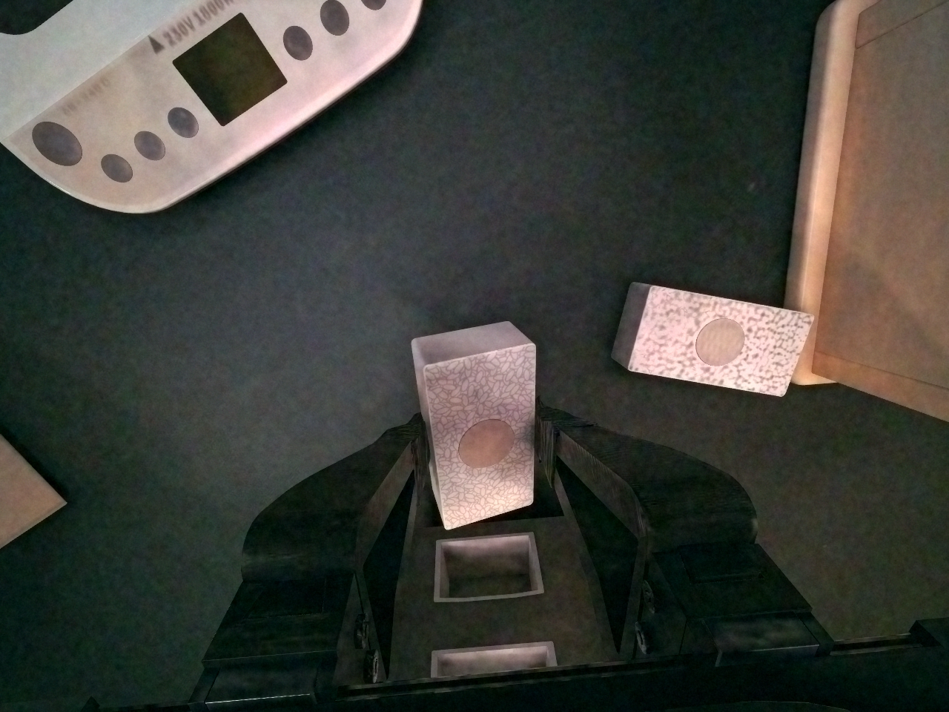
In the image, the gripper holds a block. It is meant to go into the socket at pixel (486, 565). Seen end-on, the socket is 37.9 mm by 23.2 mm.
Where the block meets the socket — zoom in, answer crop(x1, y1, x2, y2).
crop(220, 272, 660, 712)
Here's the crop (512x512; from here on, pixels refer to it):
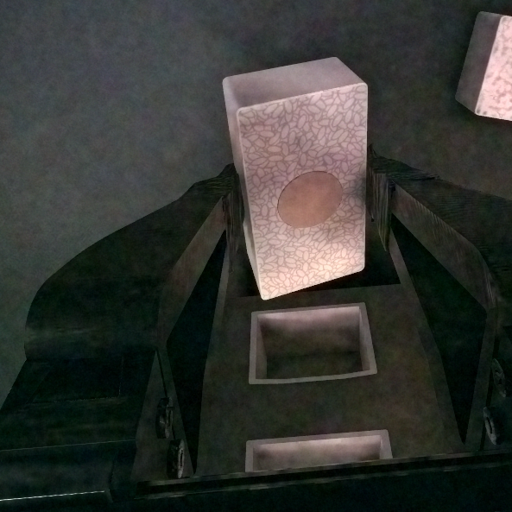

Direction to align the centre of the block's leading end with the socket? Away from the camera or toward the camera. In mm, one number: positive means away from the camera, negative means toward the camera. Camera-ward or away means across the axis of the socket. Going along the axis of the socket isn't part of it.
-14.9

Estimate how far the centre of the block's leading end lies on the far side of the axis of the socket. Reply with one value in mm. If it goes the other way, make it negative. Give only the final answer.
14.9

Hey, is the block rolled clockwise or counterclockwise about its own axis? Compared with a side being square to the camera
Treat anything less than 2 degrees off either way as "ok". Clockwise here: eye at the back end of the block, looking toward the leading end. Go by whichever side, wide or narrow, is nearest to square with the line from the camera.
Counterclockwise

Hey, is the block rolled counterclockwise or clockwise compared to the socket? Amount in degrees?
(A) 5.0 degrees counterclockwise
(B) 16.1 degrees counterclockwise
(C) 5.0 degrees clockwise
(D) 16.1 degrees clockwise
B

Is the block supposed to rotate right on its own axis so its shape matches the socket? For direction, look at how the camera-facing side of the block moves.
No

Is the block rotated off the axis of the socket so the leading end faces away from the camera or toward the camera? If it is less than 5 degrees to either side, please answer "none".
Toward

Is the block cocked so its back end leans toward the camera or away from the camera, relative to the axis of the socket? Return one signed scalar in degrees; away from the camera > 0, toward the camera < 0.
6.9

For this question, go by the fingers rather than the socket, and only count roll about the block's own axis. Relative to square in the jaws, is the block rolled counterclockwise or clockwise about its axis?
Counterclockwise

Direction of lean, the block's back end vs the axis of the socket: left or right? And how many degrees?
Right, 1.3 degrees
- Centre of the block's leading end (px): (304,262)
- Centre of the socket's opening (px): (310,341)
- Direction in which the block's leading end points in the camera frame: [0.06, 0.89, 0.46]

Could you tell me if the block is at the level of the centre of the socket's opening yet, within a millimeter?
No
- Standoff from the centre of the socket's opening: 23.4 mm
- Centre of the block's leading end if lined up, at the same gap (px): (306,303)
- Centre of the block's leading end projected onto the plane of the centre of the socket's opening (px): (308,301)
